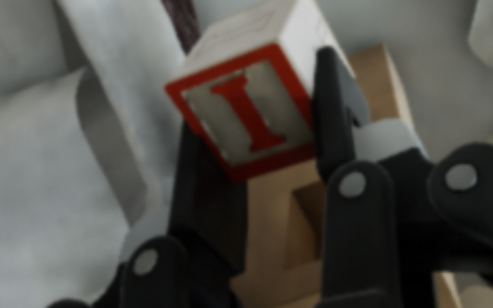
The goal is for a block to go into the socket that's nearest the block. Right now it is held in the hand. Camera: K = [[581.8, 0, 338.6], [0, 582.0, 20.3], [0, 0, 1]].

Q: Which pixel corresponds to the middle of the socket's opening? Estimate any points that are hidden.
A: (338,209)
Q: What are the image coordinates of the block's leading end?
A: (297,128)
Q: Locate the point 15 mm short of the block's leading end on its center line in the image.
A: (268,80)
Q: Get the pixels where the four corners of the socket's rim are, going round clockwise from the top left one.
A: (290,191), (385,155), (397,231), (283,271)
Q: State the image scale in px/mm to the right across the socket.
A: 3.8
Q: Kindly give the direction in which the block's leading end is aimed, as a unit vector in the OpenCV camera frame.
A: [0.44, 0.83, 0.34]
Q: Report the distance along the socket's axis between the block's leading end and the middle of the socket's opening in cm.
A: 2.69 cm
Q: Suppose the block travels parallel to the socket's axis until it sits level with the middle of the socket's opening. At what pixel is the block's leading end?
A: (339,208)
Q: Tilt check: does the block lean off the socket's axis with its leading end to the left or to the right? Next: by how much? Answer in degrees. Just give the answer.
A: Right, 3°
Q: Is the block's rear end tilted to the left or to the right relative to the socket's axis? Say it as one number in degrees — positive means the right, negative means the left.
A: -3
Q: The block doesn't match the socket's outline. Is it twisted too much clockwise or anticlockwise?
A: clockwise
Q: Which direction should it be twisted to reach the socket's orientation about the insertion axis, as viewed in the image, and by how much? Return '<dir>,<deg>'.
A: counterclockwise,10
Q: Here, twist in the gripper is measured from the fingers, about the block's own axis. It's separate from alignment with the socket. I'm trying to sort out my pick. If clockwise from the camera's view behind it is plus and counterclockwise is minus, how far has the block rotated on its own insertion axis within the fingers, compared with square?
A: 9°
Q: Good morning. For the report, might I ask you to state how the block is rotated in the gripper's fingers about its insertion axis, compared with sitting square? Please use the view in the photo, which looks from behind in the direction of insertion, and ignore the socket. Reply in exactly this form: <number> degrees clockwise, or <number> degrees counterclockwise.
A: 9 degrees clockwise
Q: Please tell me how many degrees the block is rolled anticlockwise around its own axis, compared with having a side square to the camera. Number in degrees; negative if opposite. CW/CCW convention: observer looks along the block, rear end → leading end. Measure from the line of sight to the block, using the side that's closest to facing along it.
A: -29
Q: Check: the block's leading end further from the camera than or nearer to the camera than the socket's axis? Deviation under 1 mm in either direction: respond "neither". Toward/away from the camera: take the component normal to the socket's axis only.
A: neither
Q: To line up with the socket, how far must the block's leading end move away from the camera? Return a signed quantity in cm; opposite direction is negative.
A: -0.01
